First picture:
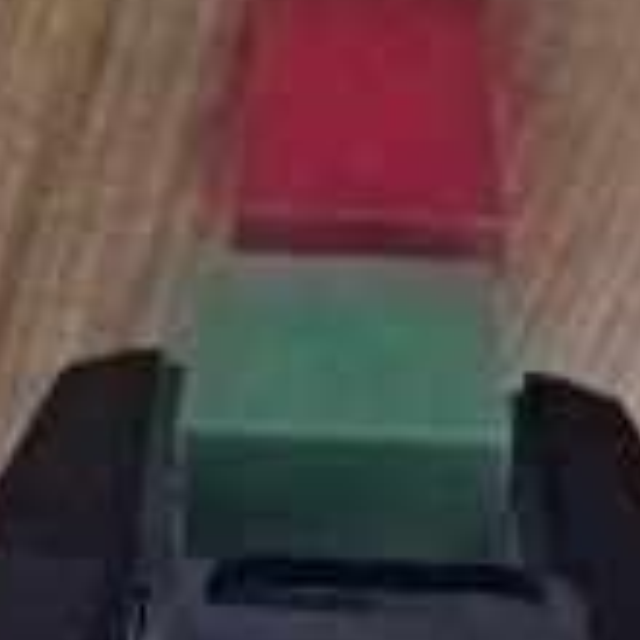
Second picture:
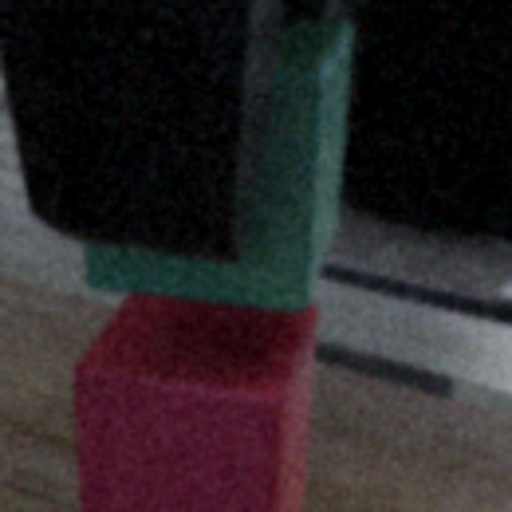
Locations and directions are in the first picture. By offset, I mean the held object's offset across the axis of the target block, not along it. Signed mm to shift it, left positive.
-2.0 mm
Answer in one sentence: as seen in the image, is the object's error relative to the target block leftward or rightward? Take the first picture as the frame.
Its error is leftward.
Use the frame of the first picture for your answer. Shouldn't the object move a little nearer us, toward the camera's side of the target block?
No
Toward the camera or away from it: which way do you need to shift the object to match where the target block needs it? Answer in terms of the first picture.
Away
